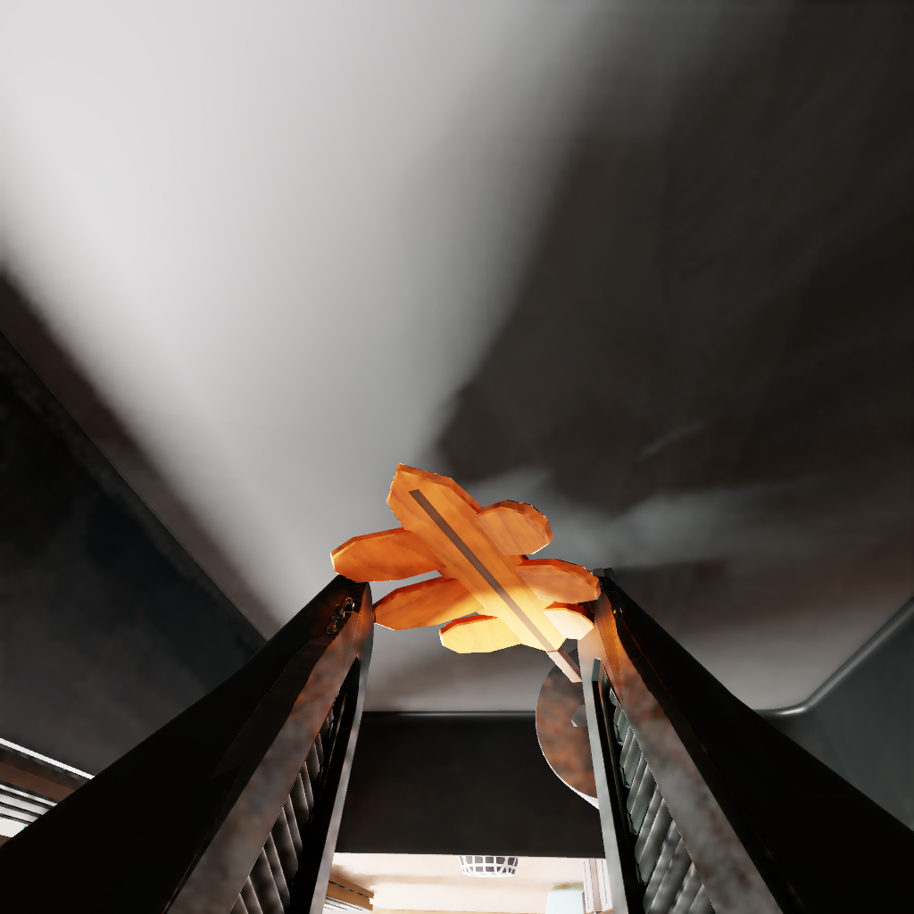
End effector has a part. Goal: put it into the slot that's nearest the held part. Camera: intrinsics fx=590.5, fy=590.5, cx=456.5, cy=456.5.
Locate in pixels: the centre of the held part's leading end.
[577, 677]
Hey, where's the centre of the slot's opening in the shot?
[608, 714]
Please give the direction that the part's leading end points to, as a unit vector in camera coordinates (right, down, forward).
[0.48, 0.64, 0.60]
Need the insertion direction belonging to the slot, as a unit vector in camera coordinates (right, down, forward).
[0.42, 0.60, 0.68]
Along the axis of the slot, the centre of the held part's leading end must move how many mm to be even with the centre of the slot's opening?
5.0 mm
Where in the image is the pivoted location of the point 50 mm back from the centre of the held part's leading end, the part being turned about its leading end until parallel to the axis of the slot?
[473, 549]
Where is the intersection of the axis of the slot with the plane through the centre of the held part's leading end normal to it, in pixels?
[602, 705]
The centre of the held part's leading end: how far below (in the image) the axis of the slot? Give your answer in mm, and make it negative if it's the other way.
-5.9
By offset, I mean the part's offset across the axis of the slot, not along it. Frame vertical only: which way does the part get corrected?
Toward the bottom
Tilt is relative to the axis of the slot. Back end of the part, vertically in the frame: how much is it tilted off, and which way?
4.5°, up
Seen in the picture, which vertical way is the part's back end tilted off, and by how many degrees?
Up, 4.5°
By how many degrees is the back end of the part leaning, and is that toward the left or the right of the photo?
3.7°, toward the left.
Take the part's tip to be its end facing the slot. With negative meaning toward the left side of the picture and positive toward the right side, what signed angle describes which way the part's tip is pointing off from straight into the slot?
+3.7°
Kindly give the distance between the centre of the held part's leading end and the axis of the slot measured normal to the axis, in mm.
7.0 mm
